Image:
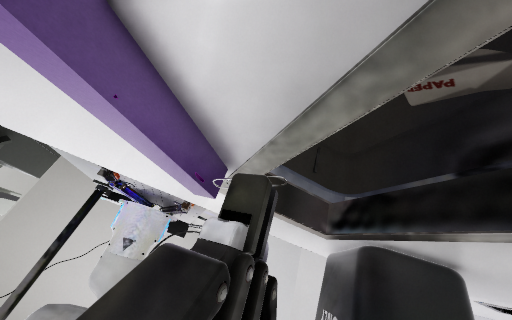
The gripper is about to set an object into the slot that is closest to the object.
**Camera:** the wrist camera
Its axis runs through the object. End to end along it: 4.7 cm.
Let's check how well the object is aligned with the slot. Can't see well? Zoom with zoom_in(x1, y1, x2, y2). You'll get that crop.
zoom_in(150, 130, 250, 230)
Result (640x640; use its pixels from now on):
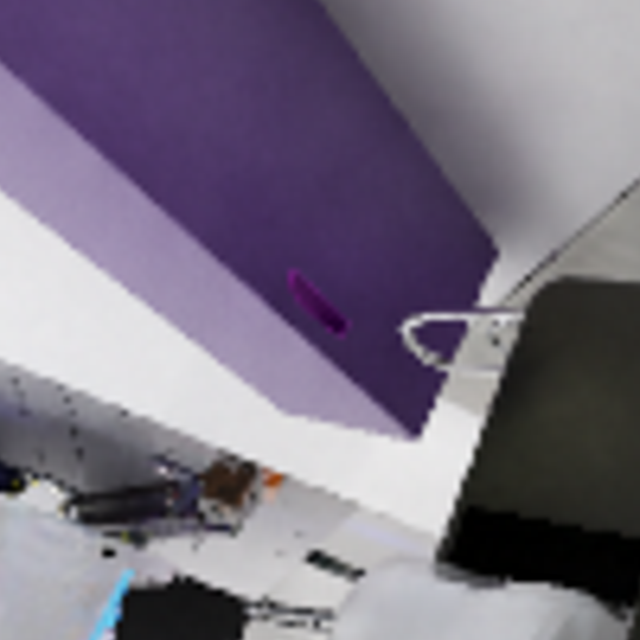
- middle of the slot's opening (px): x=318, y=306
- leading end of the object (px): x=407, y=344
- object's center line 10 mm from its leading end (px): x=496, y=342
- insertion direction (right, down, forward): [-0.92, -0.12, 0.36]
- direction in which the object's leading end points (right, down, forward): [-0.93, 0.06, 0.35]
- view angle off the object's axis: 57°
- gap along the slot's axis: 0.0112 m
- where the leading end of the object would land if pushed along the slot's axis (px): x=314, y=326
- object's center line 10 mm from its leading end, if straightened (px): x=495, y=361
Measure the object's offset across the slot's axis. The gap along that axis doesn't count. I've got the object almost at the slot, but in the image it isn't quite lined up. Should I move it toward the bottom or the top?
top
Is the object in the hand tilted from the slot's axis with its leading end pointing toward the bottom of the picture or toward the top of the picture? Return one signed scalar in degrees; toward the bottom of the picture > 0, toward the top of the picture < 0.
10
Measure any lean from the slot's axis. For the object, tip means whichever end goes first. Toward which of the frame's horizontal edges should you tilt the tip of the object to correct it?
Toward the top edge
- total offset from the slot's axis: 0.0020 m
